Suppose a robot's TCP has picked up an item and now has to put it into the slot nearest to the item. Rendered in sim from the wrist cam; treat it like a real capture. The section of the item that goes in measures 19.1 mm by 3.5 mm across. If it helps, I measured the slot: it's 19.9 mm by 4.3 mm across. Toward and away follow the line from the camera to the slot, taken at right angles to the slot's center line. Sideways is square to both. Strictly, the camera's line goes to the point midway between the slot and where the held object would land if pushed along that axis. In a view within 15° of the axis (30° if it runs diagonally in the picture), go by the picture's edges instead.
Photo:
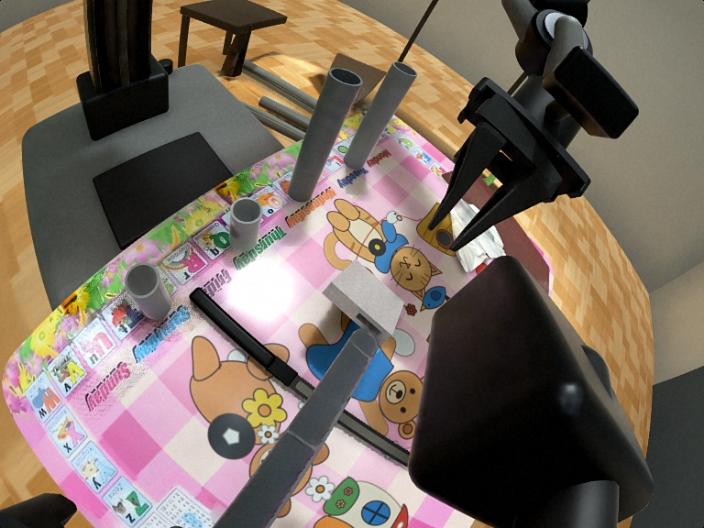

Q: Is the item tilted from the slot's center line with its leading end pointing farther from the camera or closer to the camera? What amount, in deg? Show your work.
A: Leading end at (369, 334)
50 mm back along its center line: (334, 391)
If it were straight, that would be at (344, 381)
The difference has a component of 15.5 px farther from the camera
At about 1.3 px/mm, that's 15.5 / 1.3 = 11.9 mm
Its rear end leans asin(11.9 / 50) = 14° that way, so its leading end points closer to the camera
Answer: 14° closer
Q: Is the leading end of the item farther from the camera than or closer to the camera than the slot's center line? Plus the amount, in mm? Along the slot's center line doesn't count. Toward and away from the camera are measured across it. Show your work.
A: Leading end at (369, 334), slot at (368, 324)
Gap along the axis ≈ 0.4 mm
Pushed straight in, it lands at (370, 333)
Its miss has a component of 7.4 px farther from the camera
Scale that way ≈ 1.29 px/mm
Offset = 7.4 / 1.29 = 5.7 mm
Answer: 5.7 mm farther
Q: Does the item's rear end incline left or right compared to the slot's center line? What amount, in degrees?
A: 2° left
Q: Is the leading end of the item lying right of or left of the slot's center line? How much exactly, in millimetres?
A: 3.5 mm right
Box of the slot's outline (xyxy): [355, 312, 382, 336]
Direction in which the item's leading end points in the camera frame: [0.42, -0.47, 0.78]
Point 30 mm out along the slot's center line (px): (354, 349)
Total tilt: 14°
